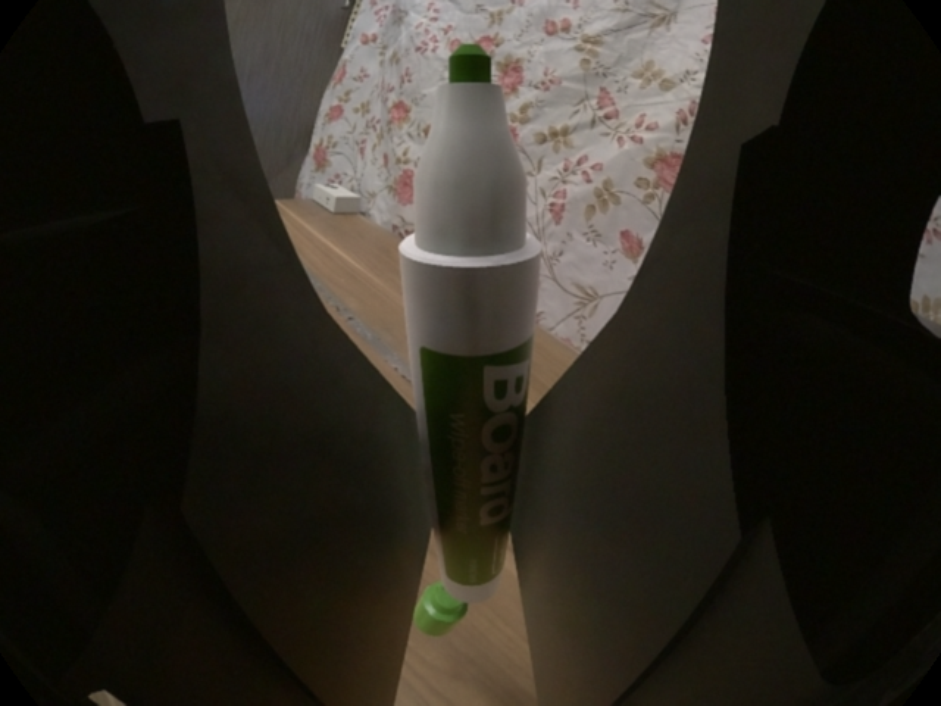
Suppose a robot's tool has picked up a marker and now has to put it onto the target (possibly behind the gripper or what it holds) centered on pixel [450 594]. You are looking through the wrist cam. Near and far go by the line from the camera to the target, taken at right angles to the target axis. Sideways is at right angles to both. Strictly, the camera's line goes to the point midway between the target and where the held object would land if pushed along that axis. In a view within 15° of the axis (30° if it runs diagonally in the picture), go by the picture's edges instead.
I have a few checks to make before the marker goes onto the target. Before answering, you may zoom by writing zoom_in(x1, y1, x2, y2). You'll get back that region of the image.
zoom_in(430, 500, 580, 650)
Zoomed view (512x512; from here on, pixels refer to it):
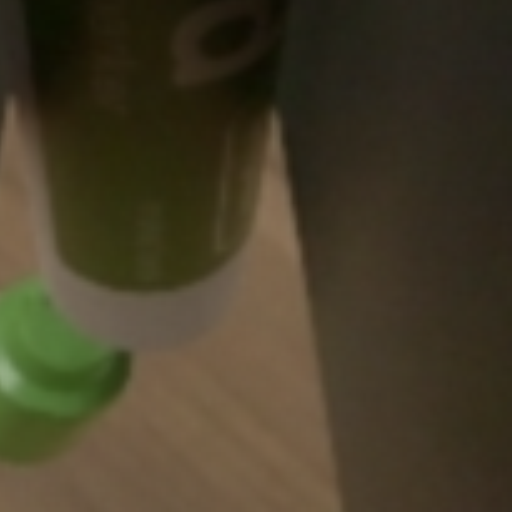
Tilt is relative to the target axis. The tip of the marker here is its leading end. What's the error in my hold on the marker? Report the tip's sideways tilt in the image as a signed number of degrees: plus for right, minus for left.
13°
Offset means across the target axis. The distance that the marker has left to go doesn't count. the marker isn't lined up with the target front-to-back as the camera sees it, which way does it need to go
back, away from the camera
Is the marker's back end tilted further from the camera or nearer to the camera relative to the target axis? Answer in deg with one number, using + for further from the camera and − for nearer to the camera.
-8
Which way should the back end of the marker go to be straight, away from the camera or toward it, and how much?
Away from the camera, 8 degrees.
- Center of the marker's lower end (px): [144, 263]
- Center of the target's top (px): [72, 323]
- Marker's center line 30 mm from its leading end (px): [143, 86]
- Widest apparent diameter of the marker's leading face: 205 px
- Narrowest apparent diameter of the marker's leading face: 177 px
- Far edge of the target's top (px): [99, 286]
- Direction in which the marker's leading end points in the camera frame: [0.00, 0.84, 0.54]
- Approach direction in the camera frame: [-0.27, 0.81, 0.52]
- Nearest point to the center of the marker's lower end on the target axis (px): [137, 229]
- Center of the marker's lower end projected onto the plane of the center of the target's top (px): [77, 353]
